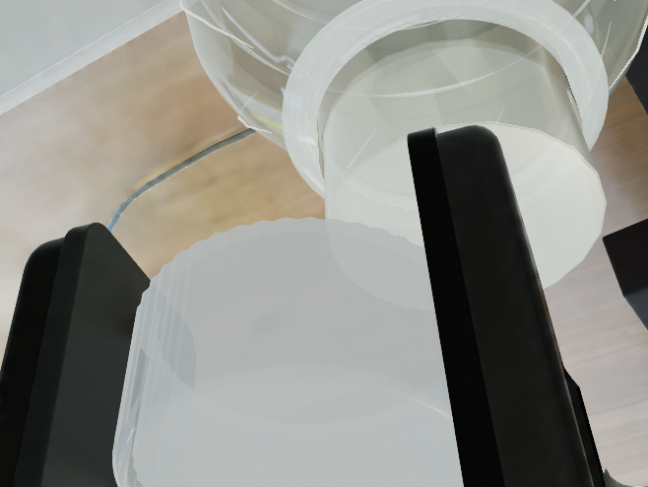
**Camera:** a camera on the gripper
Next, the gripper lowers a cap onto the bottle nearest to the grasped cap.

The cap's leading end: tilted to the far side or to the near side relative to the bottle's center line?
far side
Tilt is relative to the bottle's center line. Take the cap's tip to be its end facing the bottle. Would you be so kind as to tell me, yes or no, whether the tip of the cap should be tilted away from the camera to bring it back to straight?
No
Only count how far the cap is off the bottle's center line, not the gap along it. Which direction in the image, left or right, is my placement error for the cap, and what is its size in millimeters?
Left, 14.4 mm
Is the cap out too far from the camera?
Yes
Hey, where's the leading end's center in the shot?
[306, 338]
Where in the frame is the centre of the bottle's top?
[464, 227]
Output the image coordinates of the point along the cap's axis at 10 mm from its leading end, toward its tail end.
[305, 445]
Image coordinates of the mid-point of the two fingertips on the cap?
[289, 241]
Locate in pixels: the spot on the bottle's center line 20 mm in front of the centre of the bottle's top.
[507, 443]
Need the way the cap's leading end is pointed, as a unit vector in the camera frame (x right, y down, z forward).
[0.02, -0.61, 0.80]
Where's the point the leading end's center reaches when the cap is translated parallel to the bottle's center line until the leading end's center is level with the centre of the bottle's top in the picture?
[305, 275]
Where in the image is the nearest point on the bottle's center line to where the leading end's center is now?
[476, 290]
